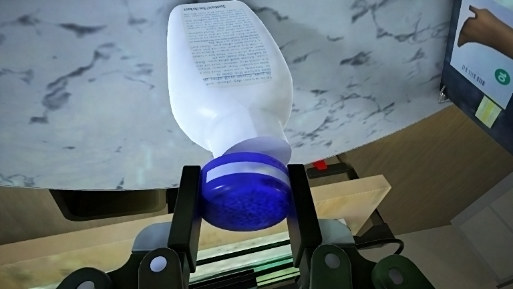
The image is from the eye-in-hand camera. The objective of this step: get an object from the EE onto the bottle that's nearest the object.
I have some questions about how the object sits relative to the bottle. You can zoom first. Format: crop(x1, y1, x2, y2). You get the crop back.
crop(160, 90, 330, 260)
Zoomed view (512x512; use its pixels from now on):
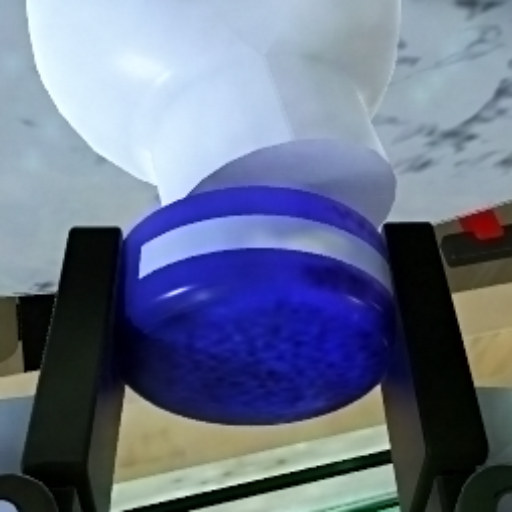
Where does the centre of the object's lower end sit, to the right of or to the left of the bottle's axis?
left
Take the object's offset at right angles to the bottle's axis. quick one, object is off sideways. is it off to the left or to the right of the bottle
to the left
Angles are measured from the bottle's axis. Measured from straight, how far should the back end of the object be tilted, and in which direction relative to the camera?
4°, away from the camera
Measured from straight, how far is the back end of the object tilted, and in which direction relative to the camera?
4°, toward the camera
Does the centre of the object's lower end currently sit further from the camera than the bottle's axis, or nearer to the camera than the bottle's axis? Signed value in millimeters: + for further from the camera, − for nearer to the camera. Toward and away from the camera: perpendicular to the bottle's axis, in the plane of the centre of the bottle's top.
-1.5
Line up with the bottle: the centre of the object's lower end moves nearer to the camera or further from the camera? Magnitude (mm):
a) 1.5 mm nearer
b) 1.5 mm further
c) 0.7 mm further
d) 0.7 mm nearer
b
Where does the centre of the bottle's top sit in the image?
[286, 219]
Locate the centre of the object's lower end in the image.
[253, 271]
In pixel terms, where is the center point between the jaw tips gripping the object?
[252, 265]
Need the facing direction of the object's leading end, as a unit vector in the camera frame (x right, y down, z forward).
[-0.04, -0.74, 0.67]
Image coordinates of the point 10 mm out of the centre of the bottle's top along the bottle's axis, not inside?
[303, 272]
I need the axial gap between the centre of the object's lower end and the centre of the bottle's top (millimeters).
8.2
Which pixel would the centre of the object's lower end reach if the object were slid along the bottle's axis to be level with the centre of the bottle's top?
[241, 227]
